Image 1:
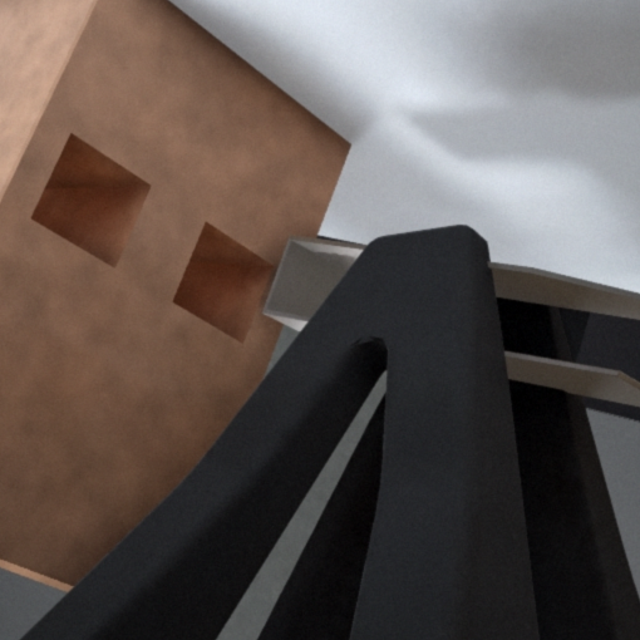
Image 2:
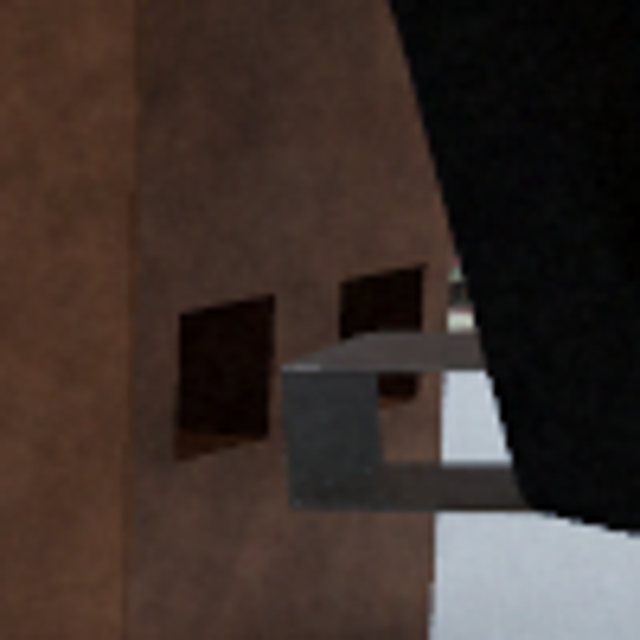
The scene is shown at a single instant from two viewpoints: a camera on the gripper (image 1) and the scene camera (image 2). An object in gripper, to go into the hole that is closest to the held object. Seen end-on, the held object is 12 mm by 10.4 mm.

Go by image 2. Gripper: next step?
Swing the object's back end 4.3 degrees toward the bottom of the picture, pivoting on its leading end. Twist it 4.6 degrees clockwise, as seen from its back end. Shift the object 3 mm toward the top of the picture and 5 mm to the far side. Then push it straight in.
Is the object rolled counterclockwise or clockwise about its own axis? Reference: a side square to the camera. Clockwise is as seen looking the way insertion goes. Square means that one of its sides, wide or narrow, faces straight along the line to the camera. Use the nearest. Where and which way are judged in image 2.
Counterclockwise
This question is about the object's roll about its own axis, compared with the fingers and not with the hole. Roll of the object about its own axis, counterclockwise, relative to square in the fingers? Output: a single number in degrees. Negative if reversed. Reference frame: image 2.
6.6
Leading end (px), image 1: (308, 290)
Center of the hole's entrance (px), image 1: (224, 283)
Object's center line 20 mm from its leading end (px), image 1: (422, 310)
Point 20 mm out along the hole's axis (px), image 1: (331, 290)
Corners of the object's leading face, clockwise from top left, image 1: (289, 234), (353, 269), (327, 345), (260, 313)
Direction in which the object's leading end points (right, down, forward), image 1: [-0.63, -0.04, 0.77]
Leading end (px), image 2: (326, 419)
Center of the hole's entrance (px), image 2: (225, 377)
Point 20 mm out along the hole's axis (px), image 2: (505, 394)
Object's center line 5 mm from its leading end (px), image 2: (399, 419)
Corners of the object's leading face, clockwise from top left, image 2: (276, 366), (364, 331), (375, 470), (287, 509)
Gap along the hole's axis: 10 mm
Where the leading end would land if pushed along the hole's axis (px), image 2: (187, 409)
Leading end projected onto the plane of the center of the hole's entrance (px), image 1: (255, 287)
